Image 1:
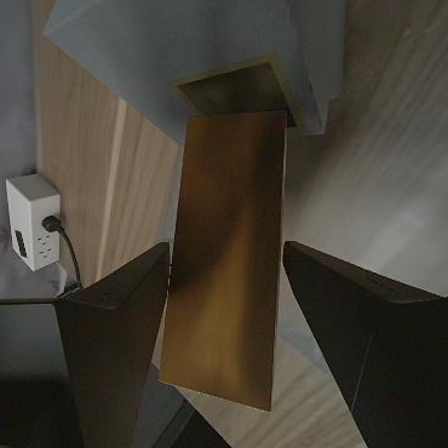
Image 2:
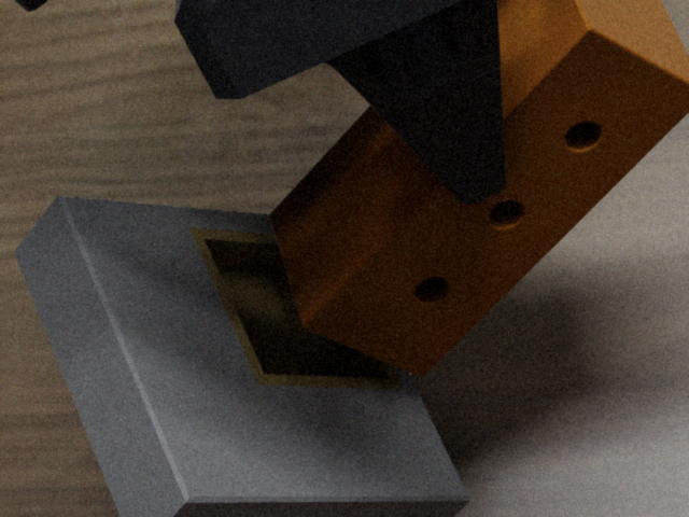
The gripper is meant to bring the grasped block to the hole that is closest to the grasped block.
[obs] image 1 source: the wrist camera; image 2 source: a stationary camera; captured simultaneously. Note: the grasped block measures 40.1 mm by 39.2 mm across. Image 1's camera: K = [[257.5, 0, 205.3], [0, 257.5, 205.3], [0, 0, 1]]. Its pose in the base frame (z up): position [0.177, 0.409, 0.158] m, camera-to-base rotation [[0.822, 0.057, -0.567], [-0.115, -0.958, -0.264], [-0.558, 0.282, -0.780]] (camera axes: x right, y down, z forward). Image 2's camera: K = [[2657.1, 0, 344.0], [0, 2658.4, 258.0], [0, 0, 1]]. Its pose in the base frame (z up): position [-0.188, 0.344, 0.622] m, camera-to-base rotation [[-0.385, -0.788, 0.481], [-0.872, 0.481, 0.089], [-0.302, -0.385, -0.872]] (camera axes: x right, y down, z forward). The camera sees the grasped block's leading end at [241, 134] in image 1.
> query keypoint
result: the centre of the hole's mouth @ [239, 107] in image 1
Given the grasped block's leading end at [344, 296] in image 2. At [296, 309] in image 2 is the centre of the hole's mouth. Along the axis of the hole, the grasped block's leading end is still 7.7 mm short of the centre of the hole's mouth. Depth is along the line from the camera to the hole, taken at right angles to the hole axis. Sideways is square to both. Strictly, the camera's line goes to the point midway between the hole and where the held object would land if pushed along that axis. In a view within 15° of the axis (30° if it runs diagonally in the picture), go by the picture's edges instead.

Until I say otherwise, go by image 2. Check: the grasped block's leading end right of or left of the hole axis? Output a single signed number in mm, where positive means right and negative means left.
6.8
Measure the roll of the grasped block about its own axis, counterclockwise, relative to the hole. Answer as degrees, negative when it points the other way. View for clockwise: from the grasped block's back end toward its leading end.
-15
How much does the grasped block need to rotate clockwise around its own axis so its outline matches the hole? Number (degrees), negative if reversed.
-15
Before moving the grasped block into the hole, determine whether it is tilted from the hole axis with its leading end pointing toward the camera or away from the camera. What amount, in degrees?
8 degrees toward
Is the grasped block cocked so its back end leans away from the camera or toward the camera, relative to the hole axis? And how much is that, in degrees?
8 degrees away
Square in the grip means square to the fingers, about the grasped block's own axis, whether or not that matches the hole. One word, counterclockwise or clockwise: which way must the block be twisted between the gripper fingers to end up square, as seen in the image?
clockwise
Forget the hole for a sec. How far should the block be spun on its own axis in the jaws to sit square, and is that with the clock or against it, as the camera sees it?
19 degrees with the clock
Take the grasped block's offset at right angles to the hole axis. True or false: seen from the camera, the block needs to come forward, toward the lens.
True
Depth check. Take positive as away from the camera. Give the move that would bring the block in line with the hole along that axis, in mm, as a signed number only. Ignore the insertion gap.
-6.8
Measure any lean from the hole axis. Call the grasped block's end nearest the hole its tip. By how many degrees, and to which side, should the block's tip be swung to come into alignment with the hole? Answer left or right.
2 degrees, right
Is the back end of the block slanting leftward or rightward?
It slants rightward.
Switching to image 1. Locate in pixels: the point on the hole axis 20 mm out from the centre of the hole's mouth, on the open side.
[230, 147]
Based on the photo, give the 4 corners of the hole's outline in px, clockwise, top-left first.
[176, 85], [269, 61], [297, 126], [221, 135]
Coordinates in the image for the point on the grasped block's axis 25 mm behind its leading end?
[237, 185]
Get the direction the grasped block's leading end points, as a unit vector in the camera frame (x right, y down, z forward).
[0.09, -0.98, 0.15]
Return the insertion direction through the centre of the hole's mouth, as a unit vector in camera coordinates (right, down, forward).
[0.22, -0.95, 0.22]
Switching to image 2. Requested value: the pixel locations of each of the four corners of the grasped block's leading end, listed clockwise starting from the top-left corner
[267, 215], [384, 267], [422, 379], [301, 328]
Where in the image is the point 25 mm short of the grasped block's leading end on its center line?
[408, 230]
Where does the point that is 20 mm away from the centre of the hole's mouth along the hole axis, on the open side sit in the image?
[341, 259]
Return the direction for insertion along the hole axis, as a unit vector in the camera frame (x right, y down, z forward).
[-0.55, 0.61, 0.56]
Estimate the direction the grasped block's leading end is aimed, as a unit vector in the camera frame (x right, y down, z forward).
[-0.62, 0.65, 0.44]
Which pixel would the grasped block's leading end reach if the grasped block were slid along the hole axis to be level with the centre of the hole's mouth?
[327, 315]
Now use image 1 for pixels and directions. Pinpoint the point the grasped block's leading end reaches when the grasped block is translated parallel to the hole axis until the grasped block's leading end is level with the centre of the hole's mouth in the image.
[244, 119]
